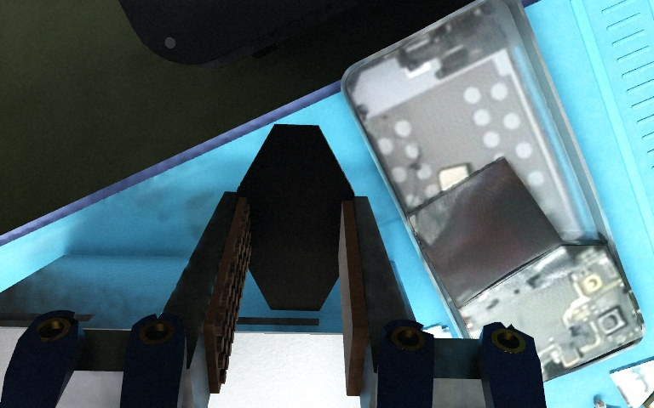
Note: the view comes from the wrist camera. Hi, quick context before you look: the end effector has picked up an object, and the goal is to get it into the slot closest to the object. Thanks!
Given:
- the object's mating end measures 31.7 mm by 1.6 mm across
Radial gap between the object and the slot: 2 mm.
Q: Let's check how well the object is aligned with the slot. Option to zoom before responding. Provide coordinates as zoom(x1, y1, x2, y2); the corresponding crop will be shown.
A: zoom(140, 30, 510, 400)
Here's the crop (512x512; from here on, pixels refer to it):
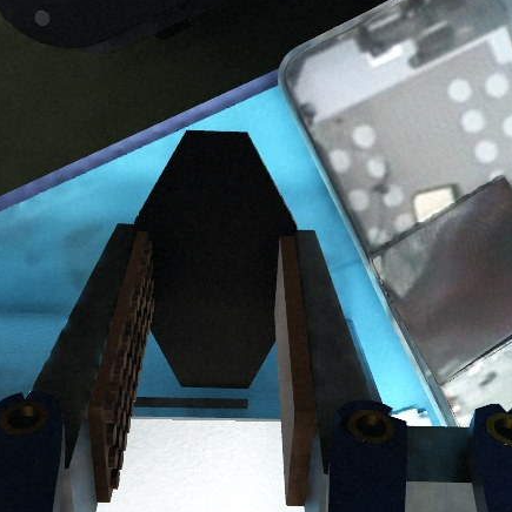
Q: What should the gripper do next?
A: Tilt the object's tail end 16 deg away from the viewer, pivoting on its leading end. Shift the object 0.010 m to the left. Then guide it straight in.
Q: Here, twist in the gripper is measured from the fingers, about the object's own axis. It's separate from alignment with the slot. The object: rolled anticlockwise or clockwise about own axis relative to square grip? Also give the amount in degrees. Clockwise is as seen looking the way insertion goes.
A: Clockwise, 1 deg
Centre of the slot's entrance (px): [173, 402]
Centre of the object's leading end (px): [214, 385]
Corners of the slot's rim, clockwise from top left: [102, 396], [248, 398], [247, 409], [97, 406]
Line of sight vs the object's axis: 49 deg
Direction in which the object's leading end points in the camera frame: [-0.04, 0.88, 0.48]
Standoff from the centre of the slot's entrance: 0.004 m
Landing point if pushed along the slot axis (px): [214, 401]
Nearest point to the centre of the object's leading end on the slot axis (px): [173, 386]
